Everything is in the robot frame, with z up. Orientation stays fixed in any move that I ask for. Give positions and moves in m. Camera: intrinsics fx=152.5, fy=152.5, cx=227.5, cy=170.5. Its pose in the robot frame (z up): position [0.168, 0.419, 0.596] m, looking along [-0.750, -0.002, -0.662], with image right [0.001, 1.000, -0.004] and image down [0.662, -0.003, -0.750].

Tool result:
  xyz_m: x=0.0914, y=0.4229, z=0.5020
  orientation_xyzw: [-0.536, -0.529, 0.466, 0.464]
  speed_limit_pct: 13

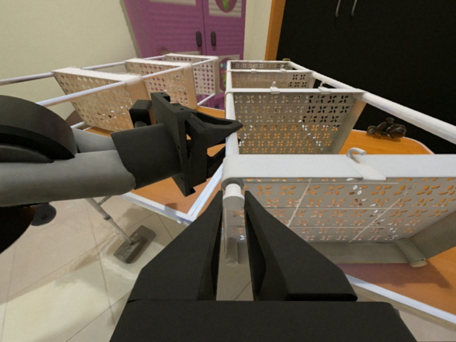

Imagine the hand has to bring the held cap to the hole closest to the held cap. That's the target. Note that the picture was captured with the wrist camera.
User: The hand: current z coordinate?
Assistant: 0.5020 m

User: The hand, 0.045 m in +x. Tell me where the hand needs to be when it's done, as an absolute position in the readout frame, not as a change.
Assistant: x=0.1364, y=0.4229, z=0.5020

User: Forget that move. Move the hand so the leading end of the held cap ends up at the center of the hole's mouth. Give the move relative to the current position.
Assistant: x=-0.0007, y=-0.0002, z=0.0022
